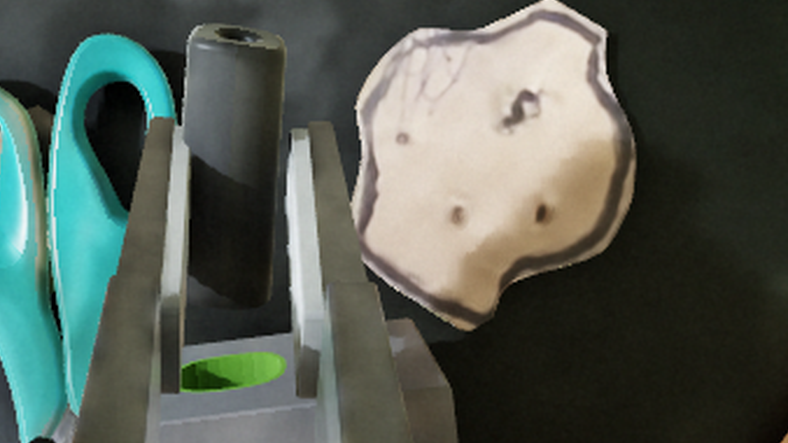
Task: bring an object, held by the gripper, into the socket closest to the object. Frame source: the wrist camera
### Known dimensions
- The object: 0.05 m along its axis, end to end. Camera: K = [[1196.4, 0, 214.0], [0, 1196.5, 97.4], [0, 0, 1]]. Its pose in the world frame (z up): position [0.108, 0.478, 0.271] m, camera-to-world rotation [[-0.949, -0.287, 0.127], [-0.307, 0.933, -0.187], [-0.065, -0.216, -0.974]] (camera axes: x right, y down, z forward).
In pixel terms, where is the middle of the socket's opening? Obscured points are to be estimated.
[228, 371]
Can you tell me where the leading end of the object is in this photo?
[220, 288]
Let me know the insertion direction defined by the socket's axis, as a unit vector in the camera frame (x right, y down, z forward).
[0.13, 0.99, 0.10]
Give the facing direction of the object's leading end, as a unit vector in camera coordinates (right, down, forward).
[-0.07, 0.94, 0.33]
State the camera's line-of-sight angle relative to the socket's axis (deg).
71 deg
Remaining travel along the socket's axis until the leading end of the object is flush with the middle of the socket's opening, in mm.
18 mm
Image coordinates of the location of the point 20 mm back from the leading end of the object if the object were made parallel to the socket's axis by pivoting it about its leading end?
[206, 183]
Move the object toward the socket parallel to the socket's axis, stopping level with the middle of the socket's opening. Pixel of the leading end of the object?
[233, 381]
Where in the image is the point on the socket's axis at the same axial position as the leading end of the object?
[216, 281]
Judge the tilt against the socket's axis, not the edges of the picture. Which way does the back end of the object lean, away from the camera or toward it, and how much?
Toward the camera, 14 degrees.
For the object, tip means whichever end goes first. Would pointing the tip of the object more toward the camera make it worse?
No
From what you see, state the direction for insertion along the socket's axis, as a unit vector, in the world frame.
[-0.39, 0.86, -0.32]
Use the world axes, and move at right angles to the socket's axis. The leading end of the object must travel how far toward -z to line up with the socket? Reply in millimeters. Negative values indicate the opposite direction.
5
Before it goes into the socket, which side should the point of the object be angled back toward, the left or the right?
It should be angled back toward the right.
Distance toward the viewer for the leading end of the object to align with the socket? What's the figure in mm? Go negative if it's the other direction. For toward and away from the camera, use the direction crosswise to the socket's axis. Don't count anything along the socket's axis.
-6
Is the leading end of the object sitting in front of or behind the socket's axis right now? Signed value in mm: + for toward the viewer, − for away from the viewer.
6
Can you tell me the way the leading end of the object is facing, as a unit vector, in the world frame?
[-0.16, 0.84, -0.52]
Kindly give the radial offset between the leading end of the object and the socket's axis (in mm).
6 mm
